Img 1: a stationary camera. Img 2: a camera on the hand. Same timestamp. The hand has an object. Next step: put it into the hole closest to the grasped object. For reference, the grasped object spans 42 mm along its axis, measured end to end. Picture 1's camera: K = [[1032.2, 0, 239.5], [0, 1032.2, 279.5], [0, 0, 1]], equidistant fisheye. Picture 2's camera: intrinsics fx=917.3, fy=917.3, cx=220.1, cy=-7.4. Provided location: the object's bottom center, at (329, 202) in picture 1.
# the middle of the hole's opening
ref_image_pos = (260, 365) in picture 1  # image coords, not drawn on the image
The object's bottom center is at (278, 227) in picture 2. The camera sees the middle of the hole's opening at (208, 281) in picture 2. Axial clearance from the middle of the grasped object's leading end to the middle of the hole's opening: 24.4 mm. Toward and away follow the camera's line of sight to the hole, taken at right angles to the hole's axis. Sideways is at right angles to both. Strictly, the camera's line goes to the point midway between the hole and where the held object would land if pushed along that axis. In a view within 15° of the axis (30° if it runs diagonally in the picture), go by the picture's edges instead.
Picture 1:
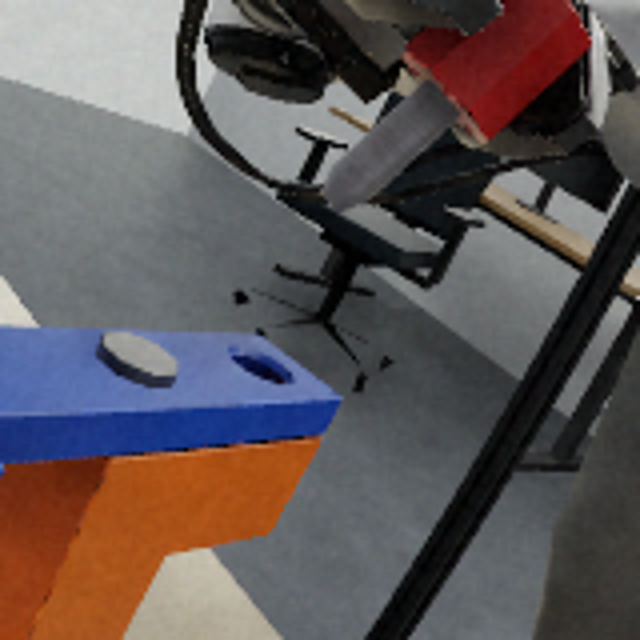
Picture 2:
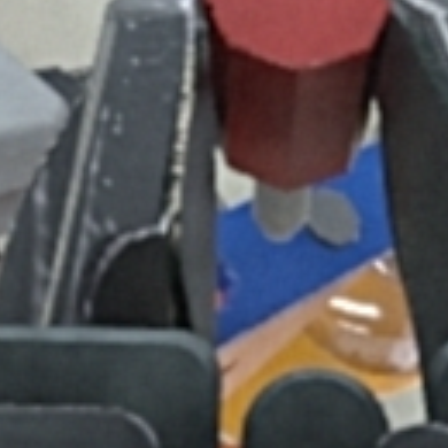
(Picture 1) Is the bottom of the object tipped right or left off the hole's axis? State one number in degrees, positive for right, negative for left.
-21
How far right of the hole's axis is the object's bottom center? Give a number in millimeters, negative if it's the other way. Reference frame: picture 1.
-1.6
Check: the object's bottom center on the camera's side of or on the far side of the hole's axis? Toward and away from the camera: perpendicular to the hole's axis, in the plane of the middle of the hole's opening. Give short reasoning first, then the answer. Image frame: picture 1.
Picture 1: bottom at (329, 202), hole at (260, 365)
Picture 2: bottom at (278, 227), hole at (208, 281)
Let g be the gap along the axis, d the offset away from picture 1's camera, and s the offset to the right in picture 1
s ≈ -1.6 mm
In picture 1 it looks 24.2 mm out along the axis: 0.95 g + 0.32 d = 24.2
In picture 2 it looks 11.1 mm out along the axis: 0.55 g - 0.81 d - 0.19 s = 11.1
Solving: g = 24.4 mm, d = 3.2 mm
Answer: Far side
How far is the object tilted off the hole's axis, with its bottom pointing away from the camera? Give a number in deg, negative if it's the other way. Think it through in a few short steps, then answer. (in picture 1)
If it were straight, the object would be seen about 81° from end-on
It's seen about 89° from end-on
Its top leans 89 - 81 = 8° away from the camera, so its bottom points towards the camera
Answer: -8
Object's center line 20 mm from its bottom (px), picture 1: (435, 105)
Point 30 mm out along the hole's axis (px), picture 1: (356, 174)
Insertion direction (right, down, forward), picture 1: [-0.42, 0.87, 0.25]
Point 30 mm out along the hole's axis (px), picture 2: (294, 181)
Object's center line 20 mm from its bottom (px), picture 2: (286, 133)
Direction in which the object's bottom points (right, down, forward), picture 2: [0.00, 0.71, 0.70]
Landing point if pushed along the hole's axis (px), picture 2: (208, 305)
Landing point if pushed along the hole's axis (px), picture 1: (254, 353)
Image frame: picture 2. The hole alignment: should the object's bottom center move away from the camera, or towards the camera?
Away
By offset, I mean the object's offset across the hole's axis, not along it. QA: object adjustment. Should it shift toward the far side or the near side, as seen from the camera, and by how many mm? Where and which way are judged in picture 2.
Far side, 2.8 mm
